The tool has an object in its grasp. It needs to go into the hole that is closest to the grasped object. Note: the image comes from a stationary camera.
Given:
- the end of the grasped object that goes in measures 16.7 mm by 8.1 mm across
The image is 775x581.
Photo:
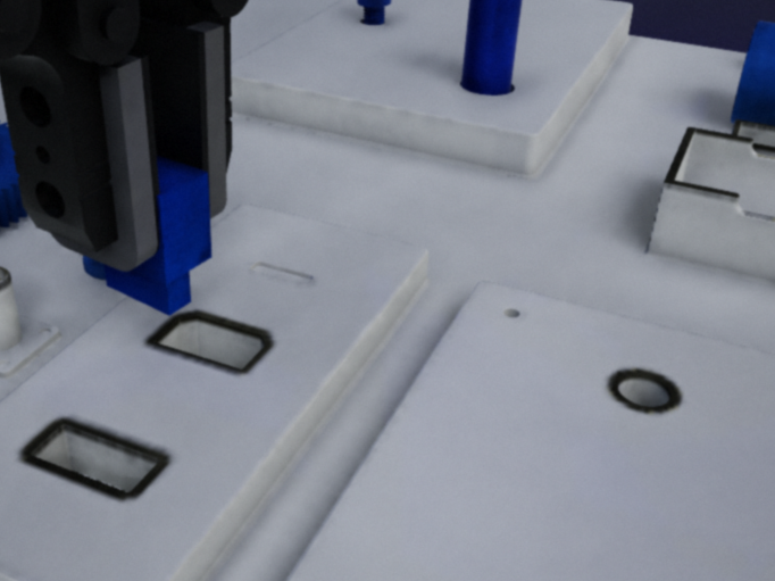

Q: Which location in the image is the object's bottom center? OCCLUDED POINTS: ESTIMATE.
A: (152, 291)

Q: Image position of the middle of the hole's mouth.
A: (213, 339)

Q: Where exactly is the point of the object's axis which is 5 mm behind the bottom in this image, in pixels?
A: (150, 269)

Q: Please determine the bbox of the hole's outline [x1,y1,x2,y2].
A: [154, 315, 263, 368]

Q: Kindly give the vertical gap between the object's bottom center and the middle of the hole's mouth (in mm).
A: 11 mm

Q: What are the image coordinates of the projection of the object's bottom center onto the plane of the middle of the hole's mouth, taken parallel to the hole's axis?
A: (157, 339)

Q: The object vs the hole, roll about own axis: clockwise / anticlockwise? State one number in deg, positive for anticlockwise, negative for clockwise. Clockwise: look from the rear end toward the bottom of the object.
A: -10.2

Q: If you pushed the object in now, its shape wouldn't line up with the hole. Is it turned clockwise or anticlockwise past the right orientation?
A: It's turned clockwise past it.

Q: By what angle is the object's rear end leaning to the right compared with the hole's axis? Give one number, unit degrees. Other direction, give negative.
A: +0.5

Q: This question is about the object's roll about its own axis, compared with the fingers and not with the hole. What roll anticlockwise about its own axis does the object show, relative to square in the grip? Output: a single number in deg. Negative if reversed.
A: -3.2
